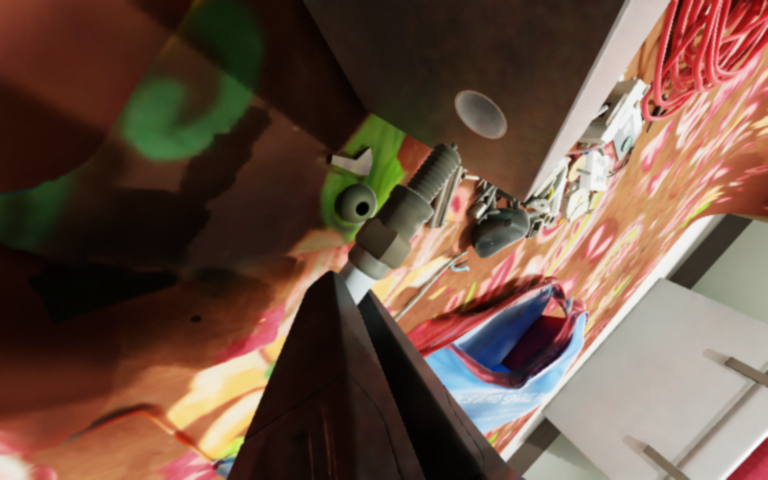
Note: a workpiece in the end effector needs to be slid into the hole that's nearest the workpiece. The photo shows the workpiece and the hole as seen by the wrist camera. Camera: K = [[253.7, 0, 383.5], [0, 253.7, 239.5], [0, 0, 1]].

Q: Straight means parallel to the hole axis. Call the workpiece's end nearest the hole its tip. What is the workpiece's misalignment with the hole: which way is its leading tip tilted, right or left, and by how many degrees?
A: Left, 3 degrees
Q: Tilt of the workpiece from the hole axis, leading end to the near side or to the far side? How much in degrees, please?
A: far side, 3°
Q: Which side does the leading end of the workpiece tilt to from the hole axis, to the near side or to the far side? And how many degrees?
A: far side, 3°
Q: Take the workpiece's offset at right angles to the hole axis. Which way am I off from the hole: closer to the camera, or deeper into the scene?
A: Deeper into the scene.
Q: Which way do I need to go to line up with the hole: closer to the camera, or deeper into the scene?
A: Closer to the camera.
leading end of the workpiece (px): (455, 144)
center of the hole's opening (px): (479, 116)
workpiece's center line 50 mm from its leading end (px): (356, 279)
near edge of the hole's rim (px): (490, 102)
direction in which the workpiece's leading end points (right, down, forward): [0.59, -0.81, 0.01]
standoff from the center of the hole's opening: 8 mm
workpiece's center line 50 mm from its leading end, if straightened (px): (350, 272)
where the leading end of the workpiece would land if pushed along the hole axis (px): (472, 123)
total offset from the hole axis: 5 mm
